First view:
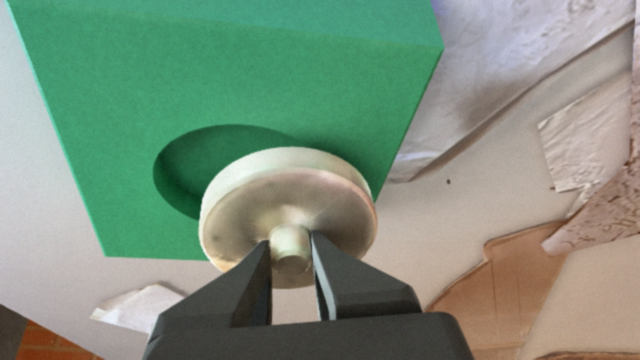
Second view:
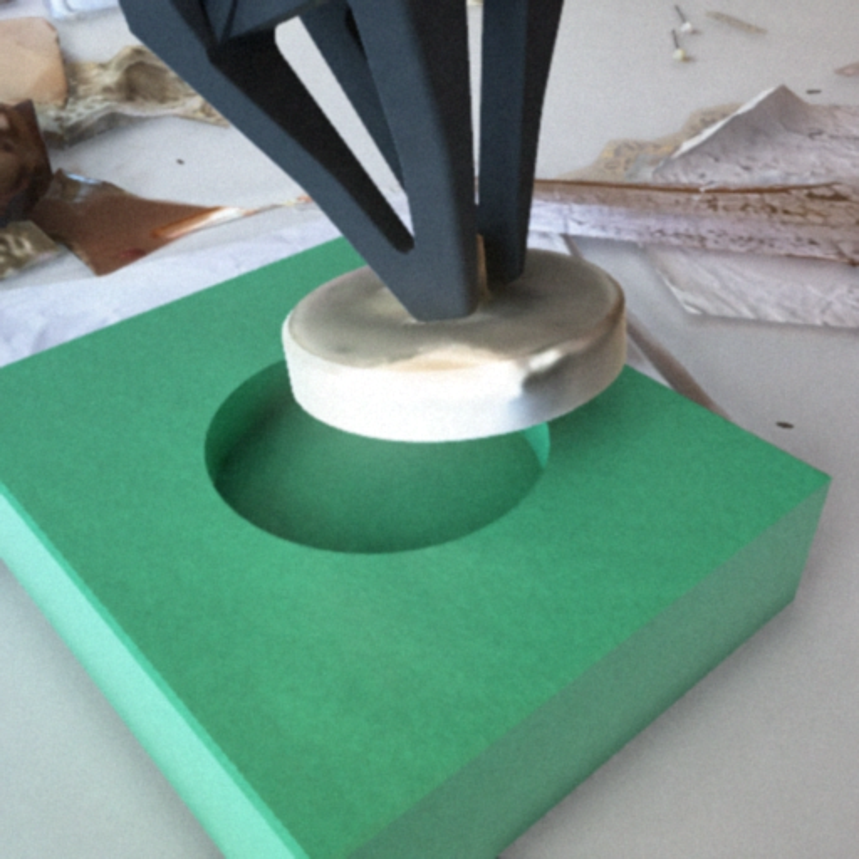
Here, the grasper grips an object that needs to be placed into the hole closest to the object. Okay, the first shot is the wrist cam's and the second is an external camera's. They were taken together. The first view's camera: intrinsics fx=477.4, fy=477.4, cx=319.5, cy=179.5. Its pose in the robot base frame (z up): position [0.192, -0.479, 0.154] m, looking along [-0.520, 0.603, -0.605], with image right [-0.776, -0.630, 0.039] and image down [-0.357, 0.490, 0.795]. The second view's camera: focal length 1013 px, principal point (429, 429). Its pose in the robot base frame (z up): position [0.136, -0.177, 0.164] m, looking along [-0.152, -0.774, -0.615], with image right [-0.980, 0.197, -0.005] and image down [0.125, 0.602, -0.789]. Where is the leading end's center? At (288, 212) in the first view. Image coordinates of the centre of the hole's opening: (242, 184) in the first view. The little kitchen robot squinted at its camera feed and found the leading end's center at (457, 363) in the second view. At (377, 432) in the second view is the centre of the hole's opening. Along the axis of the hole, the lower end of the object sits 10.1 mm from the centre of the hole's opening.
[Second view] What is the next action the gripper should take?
Tilt the object's rear end 6° to the right and 10° nearer to the camera, pivoting on its leading end. Move the object 17 mm to the left and 10 mm nearer to the camera. Then slide it straight in.
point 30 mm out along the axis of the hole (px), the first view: (237, 249)
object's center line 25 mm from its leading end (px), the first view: (291, 260)
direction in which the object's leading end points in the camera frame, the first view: [-0.10, -0.66, 0.74]
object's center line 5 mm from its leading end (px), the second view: (455, 341)
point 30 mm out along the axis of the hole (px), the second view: (371, 306)
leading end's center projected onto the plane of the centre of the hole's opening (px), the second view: (457, 402)
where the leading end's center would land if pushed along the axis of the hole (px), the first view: (288, 192)
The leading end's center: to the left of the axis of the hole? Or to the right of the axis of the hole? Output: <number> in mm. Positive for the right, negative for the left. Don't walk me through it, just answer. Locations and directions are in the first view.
19
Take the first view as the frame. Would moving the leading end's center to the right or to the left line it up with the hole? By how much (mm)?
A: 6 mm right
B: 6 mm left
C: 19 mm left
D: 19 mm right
C
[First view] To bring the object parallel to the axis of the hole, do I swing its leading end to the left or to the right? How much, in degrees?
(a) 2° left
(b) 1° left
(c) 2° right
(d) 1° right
c
